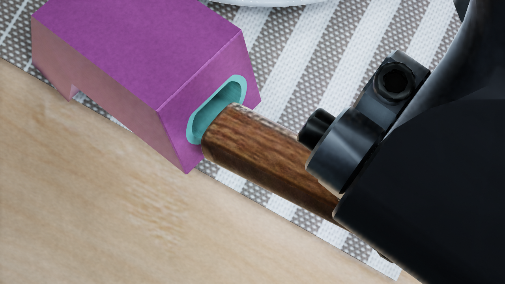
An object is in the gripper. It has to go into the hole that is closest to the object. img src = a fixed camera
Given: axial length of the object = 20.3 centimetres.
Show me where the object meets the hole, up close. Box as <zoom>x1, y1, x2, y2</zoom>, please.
<zoom>140, 54, 370, 284</zoom>
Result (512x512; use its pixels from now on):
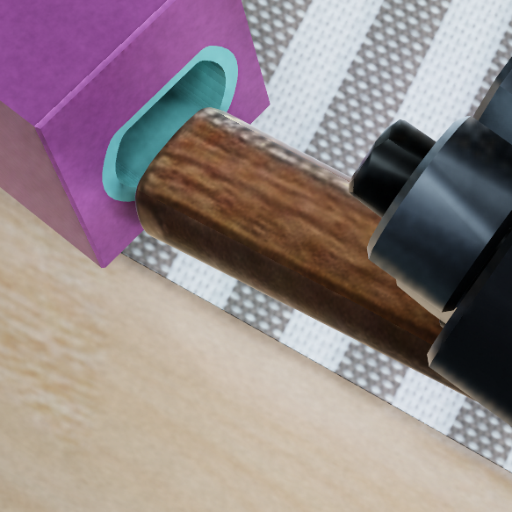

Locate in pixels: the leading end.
[172, 165]

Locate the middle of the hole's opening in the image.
[171, 124]

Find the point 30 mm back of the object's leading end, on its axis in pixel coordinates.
[349, 257]

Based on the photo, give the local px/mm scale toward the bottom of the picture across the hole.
7.5

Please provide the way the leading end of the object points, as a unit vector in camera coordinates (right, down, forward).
[-0.76, -0.39, 0.52]

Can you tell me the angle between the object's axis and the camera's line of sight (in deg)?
56°

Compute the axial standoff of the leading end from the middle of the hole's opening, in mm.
2.8 mm

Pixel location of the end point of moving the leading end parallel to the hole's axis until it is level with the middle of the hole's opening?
[157, 154]

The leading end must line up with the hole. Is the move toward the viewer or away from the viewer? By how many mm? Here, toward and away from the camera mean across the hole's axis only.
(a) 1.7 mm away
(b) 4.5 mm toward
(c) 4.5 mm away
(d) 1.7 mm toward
d

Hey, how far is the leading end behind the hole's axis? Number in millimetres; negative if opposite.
+1.7

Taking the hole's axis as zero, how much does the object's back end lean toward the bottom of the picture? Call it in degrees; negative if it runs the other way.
-8

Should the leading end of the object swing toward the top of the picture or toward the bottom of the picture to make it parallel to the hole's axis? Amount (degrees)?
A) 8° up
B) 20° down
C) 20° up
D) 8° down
A

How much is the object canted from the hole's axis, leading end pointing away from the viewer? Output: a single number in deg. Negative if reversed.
+5

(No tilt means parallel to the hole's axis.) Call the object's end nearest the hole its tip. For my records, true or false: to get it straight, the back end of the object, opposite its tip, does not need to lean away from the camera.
False

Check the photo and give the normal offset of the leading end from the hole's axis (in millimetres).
4.6 mm
